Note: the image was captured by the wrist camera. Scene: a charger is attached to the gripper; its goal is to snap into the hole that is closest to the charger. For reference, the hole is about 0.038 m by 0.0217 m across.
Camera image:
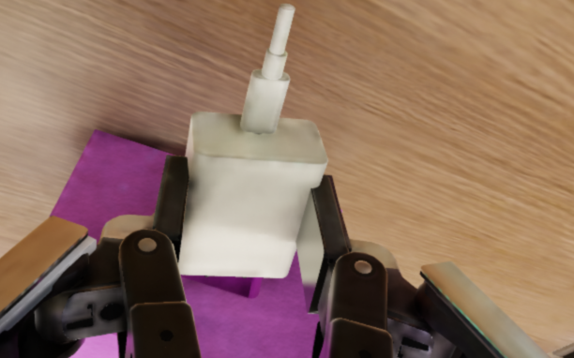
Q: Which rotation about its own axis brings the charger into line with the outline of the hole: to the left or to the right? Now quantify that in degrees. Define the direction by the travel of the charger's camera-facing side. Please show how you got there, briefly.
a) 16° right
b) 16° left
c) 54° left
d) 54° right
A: Across its leading end, its midline runs from (204, 270) to (245, 271)
Matched to the hole, that would run from (204, 266) to (245, 276)
So it's rolled about 16° to the right
Final answer: b
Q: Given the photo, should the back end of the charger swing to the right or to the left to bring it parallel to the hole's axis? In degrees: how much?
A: 7° right
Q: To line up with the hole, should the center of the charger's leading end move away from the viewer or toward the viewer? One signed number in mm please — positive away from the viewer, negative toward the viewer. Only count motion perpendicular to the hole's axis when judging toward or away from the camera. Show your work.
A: Leading end at (224, 271), hole at (210, 257)
Gap along the axis ≈ 3.4 mm
Pushed straight in, it lands at (222, 276)
Its miss has a component of 12.5 px toward the viewer
Scale that way ≈ 2.48 px/mm
Offset = 12.5 / 2.48 = 5.0 mm
Final answer: +5.0
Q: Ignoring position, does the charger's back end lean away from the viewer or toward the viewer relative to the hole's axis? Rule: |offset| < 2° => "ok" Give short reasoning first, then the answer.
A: Leading end at (224, 271)
50 mm back along its center line: (253, 154)
If it were straight, that would be at (267, 179)
The difference has a component of 19.4 px away from the viewer
At about 2.63 px/mm, that's 19.4 / 2.63 = 7.4 mm
Its back end leans asin(7.4 / 50) = 9° that way, so its leading end points toward the viewer
Final answer: away
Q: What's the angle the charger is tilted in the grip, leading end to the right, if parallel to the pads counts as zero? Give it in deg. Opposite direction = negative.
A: -1
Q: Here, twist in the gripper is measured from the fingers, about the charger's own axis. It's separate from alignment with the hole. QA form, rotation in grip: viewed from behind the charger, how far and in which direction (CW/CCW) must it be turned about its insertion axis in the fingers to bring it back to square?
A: 7° CW
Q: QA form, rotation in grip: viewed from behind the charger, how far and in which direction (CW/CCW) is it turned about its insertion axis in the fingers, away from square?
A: 7° CCW
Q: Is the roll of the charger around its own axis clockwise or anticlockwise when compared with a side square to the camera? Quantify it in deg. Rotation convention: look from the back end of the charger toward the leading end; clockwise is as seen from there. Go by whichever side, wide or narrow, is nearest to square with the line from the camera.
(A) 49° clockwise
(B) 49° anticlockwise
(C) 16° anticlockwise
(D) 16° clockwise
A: C
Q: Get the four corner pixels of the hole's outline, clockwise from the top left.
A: (166, 216), (268, 248), (257, 301), (148, 266)
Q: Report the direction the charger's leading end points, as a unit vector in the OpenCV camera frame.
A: [-0.16, 0.76, 0.63]
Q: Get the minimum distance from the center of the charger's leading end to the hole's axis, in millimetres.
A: 8.0
